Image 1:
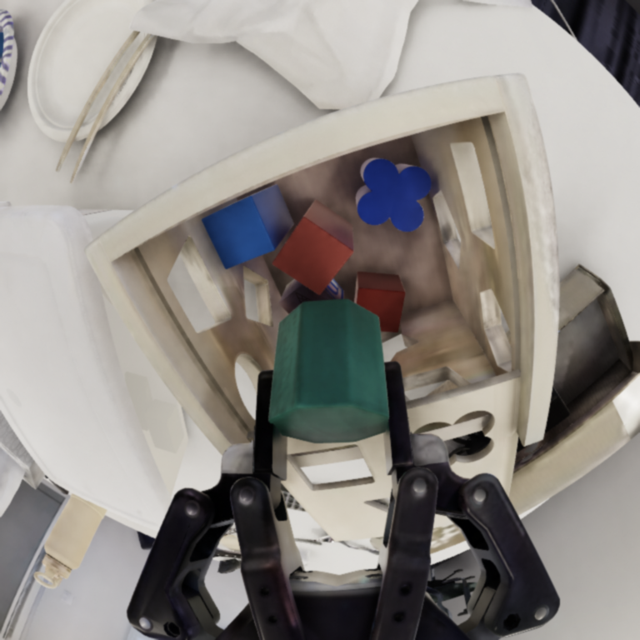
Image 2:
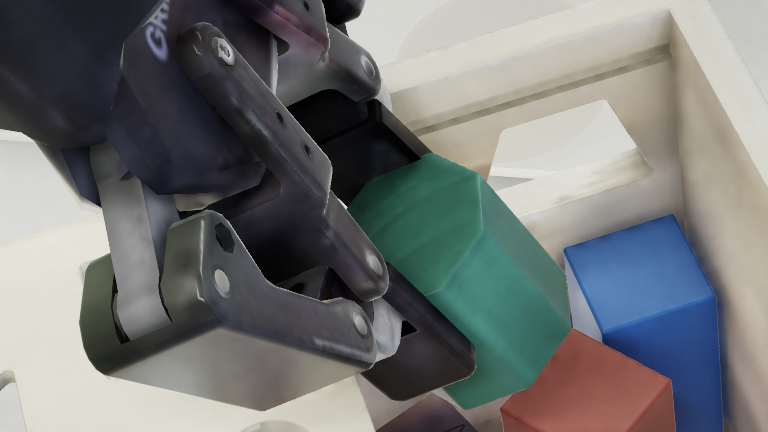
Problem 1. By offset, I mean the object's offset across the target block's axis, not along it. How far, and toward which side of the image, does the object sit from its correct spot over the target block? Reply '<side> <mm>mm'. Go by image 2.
left 18.6mm
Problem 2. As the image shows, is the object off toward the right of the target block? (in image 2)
No
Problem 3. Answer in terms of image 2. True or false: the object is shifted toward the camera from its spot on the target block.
True
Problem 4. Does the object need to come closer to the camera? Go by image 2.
No.
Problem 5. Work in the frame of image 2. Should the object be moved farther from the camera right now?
Yes
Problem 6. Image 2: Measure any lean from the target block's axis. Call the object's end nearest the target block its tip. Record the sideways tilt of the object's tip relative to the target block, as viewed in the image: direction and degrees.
Right, 23°
